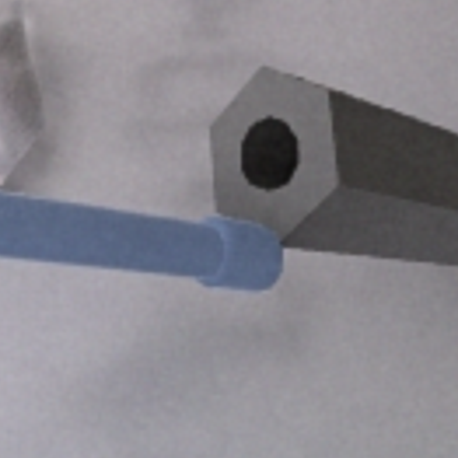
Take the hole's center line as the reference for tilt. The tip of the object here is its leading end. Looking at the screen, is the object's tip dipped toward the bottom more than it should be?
Yes
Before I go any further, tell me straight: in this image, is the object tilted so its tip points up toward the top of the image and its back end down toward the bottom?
No
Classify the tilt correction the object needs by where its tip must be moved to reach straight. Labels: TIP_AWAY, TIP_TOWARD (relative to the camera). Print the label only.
TIP_AWAY
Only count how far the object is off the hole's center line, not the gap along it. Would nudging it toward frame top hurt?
No
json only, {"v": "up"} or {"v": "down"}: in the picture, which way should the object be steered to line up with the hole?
{"v": "up"}
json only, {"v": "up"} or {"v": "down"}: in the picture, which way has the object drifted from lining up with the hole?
{"v": "down"}
